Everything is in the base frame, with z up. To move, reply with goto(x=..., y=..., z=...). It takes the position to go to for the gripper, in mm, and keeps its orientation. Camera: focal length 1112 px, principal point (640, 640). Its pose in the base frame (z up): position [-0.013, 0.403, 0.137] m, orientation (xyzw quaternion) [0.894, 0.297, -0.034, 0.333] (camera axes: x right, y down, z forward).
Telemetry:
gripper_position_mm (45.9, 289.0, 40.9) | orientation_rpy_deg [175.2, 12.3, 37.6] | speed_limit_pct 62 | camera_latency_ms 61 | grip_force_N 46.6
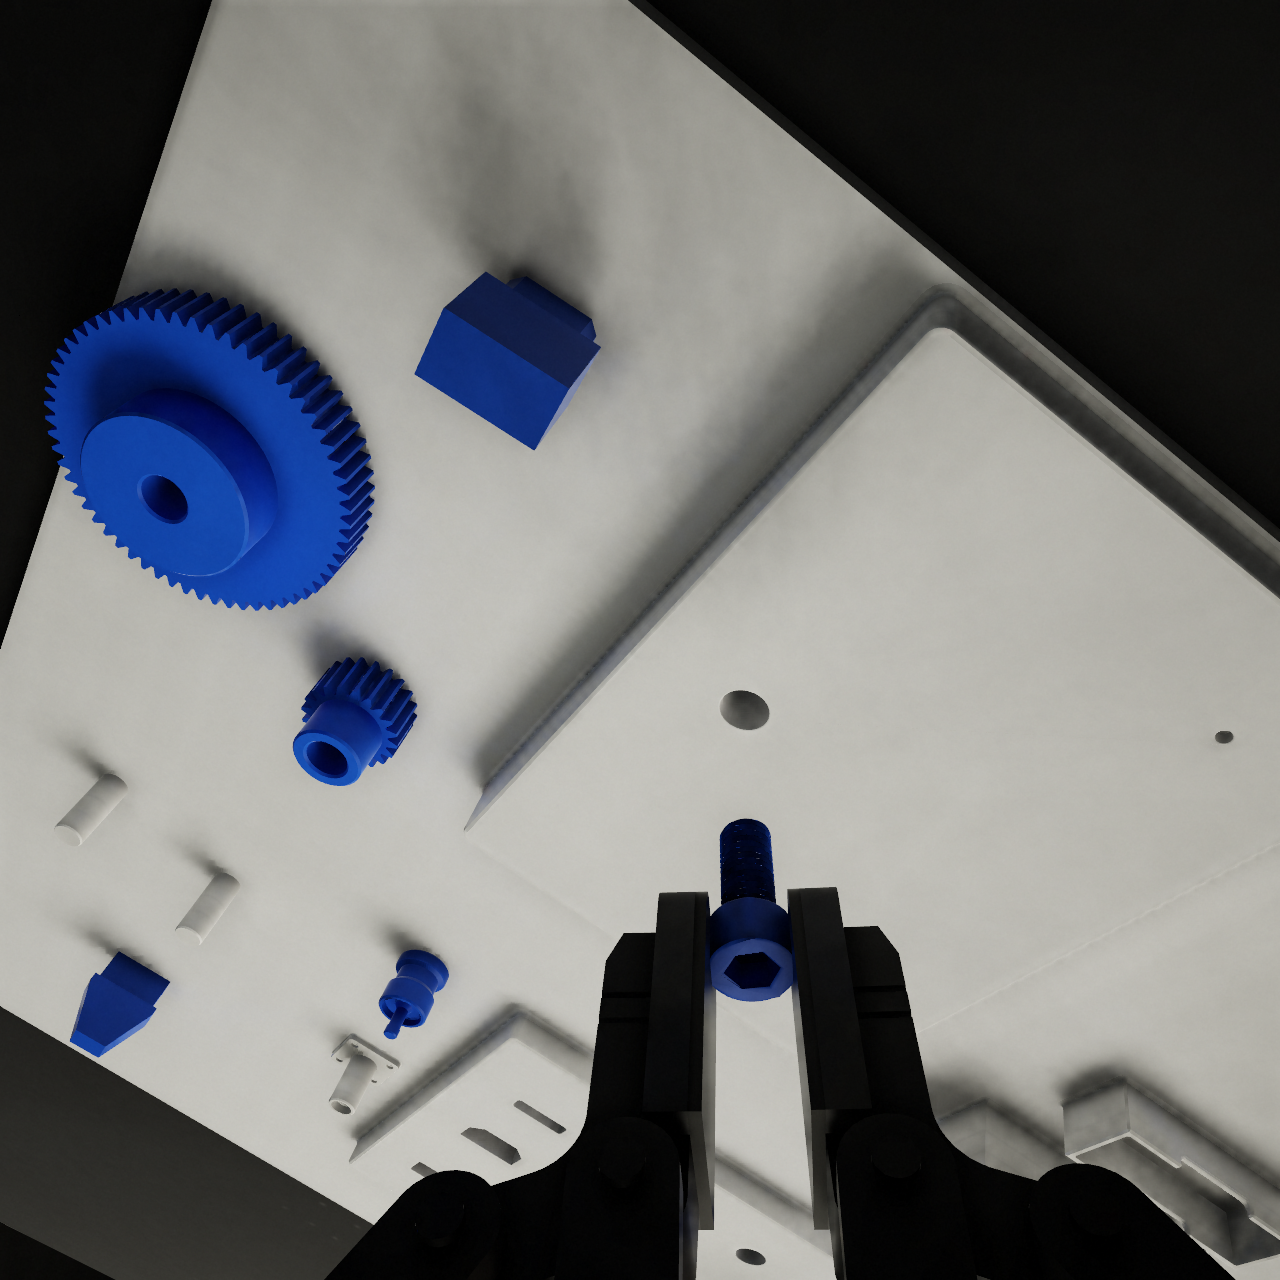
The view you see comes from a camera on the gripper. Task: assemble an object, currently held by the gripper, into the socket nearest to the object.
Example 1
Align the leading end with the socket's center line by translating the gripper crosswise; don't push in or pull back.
goto(x=41.0, y=285.6, z=40.9)
